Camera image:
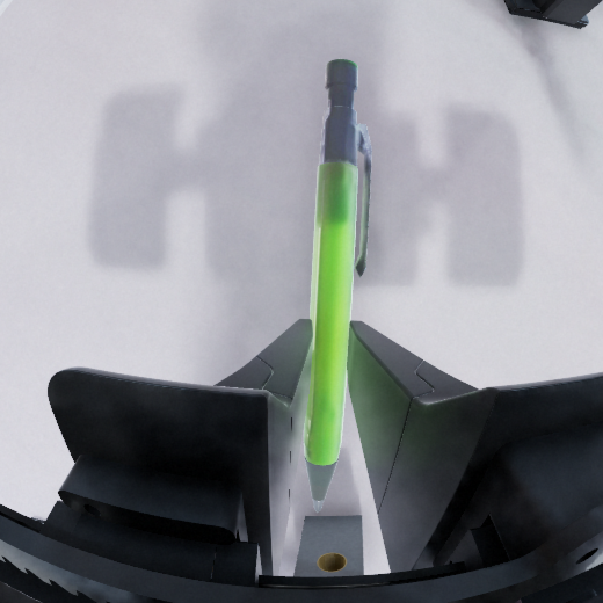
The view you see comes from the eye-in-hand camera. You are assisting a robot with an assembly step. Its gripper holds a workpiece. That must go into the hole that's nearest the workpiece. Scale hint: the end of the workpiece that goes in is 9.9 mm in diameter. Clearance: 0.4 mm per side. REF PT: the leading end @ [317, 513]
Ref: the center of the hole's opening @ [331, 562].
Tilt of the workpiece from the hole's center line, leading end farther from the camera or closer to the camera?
Farther
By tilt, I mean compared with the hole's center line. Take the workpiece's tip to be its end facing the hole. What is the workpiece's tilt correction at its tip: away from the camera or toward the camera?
The tip needs 2.0° toward the camera.
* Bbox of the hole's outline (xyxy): [318, 553, 345, 571]
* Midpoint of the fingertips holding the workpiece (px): [324, 336]
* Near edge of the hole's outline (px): [332, 571]
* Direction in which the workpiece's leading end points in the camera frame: [-0.05, 1.00, 0.01]
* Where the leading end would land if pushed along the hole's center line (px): [321, 559]
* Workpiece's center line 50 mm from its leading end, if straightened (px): [307, 391]
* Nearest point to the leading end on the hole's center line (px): [328, 515]
